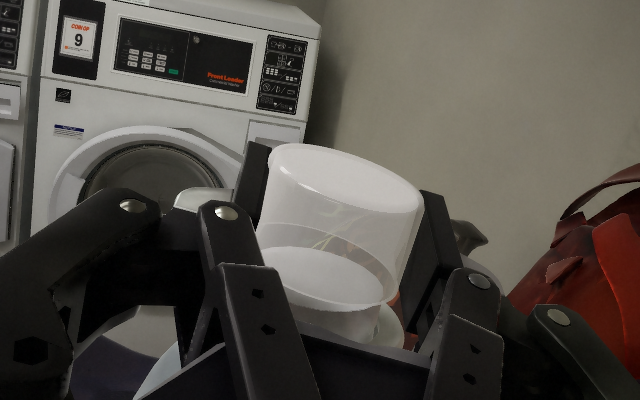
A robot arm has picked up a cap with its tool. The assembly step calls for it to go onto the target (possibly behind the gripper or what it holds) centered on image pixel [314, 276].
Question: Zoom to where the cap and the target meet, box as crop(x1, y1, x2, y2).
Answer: crop(180, 130, 450, 400)
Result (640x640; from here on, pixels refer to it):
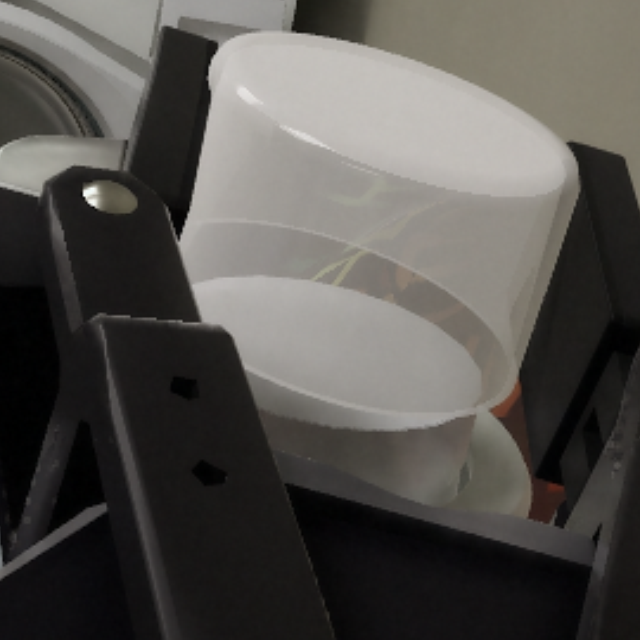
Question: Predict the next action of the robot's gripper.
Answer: Tilt the cap's upper end 5.9° left, pivoting on its leading end. Shift the cap 0.004 m away from the camera. Then guide it straight on.
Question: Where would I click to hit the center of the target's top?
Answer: (319, 346)
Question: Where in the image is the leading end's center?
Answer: (331, 311)
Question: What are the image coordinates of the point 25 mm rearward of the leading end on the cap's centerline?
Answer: (398, 115)
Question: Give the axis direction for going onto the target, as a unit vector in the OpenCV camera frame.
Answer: [-0.20, 0.93, 0.31]
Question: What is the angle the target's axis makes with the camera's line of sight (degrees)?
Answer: 65.7°
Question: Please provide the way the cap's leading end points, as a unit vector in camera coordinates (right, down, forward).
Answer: [-0.30, 0.90, 0.32]
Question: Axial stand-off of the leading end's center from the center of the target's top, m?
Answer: 0.006 m
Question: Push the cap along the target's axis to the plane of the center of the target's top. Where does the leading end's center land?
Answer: (319, 360)
